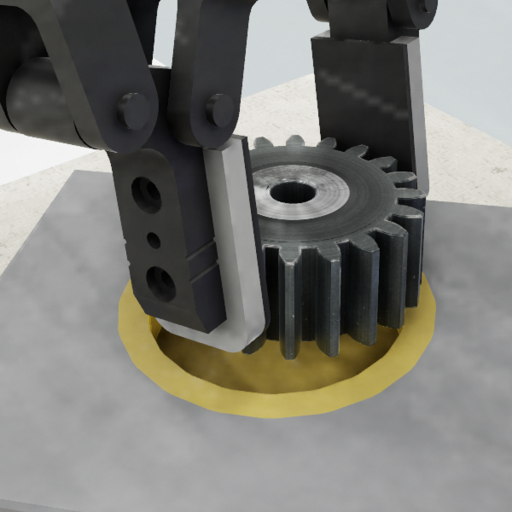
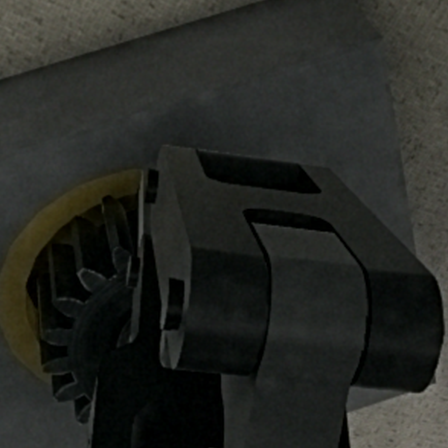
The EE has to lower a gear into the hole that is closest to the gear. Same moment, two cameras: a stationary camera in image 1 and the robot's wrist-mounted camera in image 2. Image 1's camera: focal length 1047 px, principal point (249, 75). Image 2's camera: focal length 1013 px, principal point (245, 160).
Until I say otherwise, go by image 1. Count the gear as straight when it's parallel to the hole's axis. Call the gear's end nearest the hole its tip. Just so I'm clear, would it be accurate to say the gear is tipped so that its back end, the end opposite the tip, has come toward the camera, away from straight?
No

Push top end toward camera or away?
toward

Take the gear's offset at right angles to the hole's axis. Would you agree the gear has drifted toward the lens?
No

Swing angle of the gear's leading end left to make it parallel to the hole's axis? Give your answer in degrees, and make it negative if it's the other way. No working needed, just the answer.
-1

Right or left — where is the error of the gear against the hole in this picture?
Right

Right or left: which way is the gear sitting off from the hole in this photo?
right
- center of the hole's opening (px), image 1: (275, 301)
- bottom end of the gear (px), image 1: (293, 280)
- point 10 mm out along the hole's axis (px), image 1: (274, 260)
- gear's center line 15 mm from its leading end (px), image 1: (292, 214)
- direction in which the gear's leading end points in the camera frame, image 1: [0.02, 0.92, 0.38]
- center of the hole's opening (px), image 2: (145, 292)
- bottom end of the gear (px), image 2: (157, 287)
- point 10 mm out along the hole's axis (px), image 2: (152, 322)
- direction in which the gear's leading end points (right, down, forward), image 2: [-0.22, -0.44, 0.87]
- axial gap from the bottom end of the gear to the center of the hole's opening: 3 mm
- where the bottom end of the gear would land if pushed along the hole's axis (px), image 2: (155, 277)
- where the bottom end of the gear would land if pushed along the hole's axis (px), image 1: (293, 293)

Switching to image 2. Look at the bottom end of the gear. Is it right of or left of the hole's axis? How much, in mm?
3 mm right

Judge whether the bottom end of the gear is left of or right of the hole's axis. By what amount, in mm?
3 mm right
